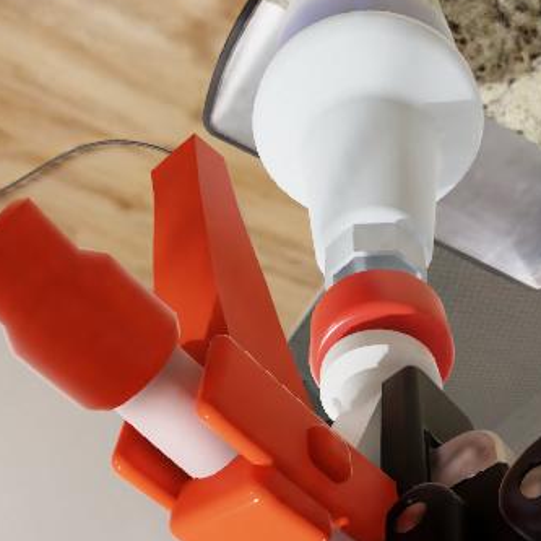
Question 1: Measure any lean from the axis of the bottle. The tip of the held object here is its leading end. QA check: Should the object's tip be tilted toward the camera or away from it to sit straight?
The tip should be tilted 11° toward the camera.
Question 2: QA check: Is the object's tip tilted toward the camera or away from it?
The tip is tilted 11° away from the camera.
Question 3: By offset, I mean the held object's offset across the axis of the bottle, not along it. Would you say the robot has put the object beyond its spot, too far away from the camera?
Yes
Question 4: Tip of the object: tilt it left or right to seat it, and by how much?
Right by 2°
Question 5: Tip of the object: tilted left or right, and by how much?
Left by 2°
